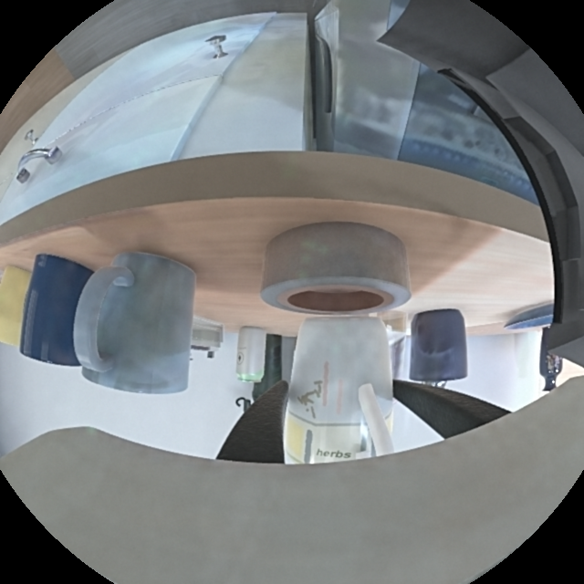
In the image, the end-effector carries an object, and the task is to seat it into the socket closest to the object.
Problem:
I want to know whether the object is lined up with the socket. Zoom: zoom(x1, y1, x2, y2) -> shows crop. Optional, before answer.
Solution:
zoom(180, 260, 430, 510)
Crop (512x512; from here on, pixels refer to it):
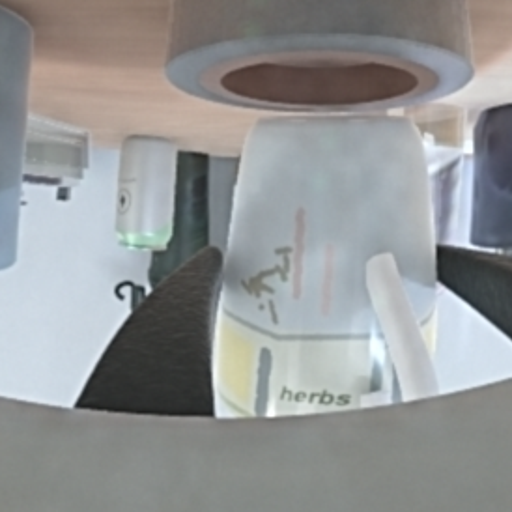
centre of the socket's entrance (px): (319, 86)
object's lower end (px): (334, 117)
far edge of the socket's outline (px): (320, 105)
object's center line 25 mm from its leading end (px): (333, 200)
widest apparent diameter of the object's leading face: 158 px
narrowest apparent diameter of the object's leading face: 7 px
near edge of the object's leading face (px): (335, 121)
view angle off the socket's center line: 77°
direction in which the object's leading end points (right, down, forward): [0.00, -1.00, 0.07]
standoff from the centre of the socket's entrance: 7.7 mm
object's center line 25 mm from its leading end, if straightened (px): (332, 202)
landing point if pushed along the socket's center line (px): (334, 92)
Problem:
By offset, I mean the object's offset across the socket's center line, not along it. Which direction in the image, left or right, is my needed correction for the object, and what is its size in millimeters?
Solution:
Left, 4.5 mm
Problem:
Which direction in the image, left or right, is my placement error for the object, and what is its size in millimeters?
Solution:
Right, 4.5 mm
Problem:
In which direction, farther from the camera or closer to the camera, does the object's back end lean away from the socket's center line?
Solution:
farther
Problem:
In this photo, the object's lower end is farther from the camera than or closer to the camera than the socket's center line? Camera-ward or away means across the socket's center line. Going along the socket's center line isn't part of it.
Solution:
farther
